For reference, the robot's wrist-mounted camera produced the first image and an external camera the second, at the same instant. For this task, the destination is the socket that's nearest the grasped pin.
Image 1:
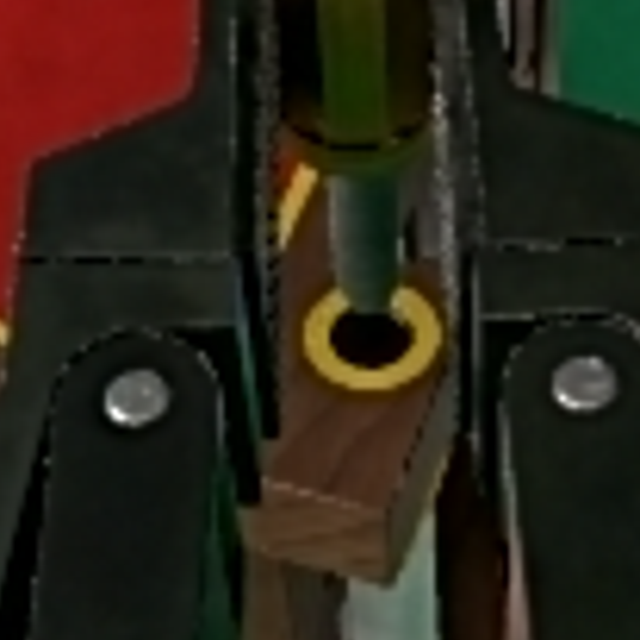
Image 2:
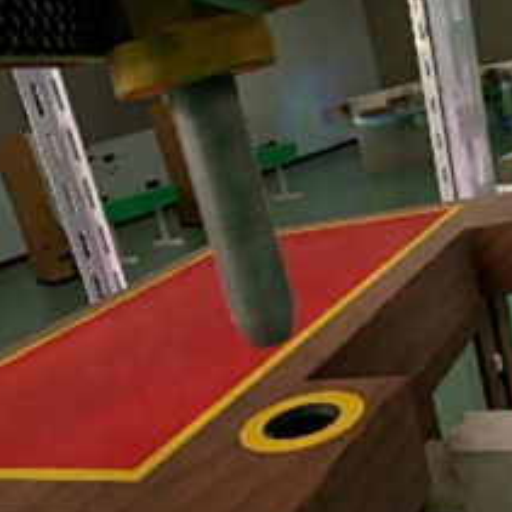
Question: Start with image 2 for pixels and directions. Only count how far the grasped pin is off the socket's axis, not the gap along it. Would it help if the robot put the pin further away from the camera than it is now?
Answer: Yes
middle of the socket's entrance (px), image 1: [371, 334]
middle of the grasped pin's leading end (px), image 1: [369, 299]
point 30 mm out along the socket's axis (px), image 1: [357, 124]
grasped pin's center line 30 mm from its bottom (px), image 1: [356, 68]
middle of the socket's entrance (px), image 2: [301, 419]
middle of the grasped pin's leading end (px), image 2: [272, 342]
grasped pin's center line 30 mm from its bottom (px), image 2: [179, 7]
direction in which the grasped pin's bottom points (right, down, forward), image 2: [0.23, 0.93, 0.28]
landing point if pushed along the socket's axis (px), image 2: [298, 433]
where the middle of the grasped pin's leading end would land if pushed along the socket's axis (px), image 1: [374, 361]
